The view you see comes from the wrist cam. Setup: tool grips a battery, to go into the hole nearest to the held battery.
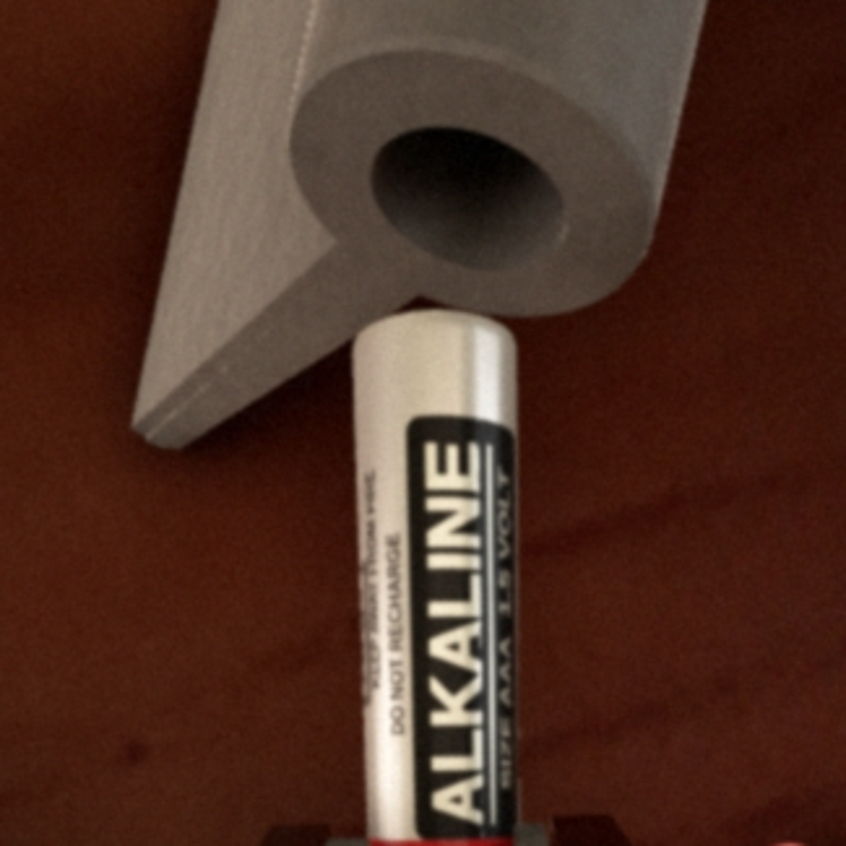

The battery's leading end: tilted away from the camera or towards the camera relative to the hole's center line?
towards
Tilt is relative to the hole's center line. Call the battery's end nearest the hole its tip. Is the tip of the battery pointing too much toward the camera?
Yes
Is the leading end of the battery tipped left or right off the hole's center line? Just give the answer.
left
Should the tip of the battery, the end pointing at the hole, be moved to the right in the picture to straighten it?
Yes
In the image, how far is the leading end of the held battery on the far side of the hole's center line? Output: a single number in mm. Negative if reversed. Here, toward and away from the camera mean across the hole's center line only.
-2.6
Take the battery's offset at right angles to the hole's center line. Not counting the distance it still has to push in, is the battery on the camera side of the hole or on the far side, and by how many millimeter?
On the camera side, 2.6 mm.
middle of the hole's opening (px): (468, 205)
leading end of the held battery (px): (434, 341)
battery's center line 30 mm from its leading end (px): (443, 821)
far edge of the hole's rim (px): (455, 264)
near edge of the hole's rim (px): (484, 134)
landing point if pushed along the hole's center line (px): (470, 177)
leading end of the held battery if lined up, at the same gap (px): (434, 363)
